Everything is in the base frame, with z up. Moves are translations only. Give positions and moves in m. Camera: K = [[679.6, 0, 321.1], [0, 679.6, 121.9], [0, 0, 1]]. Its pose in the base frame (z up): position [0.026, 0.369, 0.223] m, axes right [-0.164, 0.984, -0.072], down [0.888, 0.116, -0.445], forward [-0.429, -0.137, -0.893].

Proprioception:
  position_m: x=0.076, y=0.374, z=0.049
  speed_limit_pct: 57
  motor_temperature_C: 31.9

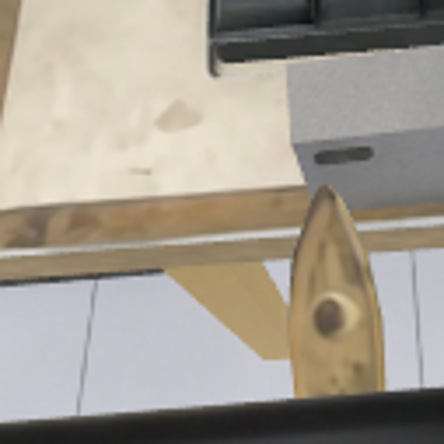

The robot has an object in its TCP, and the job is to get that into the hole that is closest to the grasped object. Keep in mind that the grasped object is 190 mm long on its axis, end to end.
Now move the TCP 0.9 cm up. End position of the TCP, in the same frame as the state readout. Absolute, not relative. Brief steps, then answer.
Now at x=0.076, y=0.374, z=0.049
Move by x=0.000, y=0.000, z=0.009
x: 0.076 + 0.000 = 0.076
y: 0.374 + 0.000 = 0.374
z: 0.049 + 0.009 = 0.058
So: x=0.076, y=0.374, z=0.058
